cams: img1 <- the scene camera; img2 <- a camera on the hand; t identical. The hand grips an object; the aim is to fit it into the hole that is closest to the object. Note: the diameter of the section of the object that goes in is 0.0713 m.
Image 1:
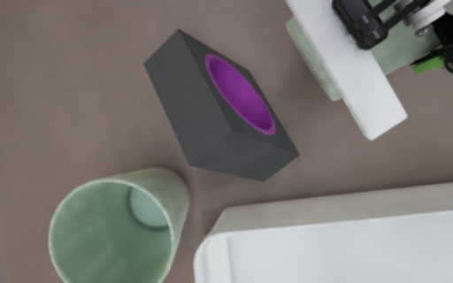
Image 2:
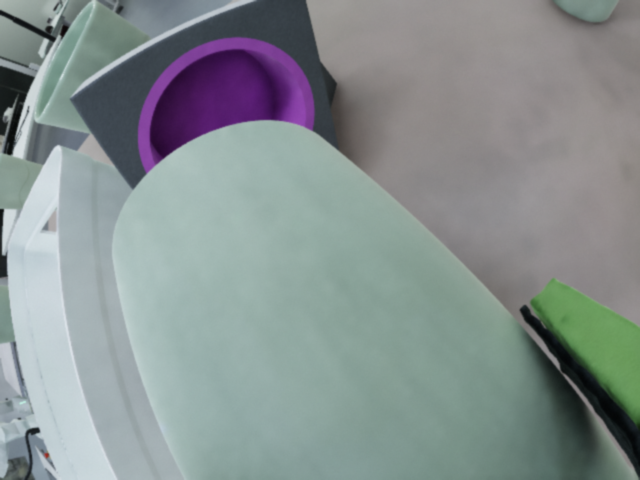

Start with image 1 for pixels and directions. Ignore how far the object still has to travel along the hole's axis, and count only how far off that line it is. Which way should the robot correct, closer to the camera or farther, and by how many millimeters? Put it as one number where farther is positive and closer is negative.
+14 mm

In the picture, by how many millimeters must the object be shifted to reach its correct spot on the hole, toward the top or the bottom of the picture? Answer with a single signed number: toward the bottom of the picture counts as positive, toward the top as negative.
-15 mm

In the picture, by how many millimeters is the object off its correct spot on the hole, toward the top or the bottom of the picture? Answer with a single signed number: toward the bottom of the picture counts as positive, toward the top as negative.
+15 mm

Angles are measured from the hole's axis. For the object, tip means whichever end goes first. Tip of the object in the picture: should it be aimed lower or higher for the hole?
lower

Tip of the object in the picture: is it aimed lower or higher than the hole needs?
higher

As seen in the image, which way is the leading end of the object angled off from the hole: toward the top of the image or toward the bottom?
top

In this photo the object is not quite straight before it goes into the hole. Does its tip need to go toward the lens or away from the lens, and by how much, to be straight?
Away from the lens, 12°

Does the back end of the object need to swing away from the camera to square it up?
No
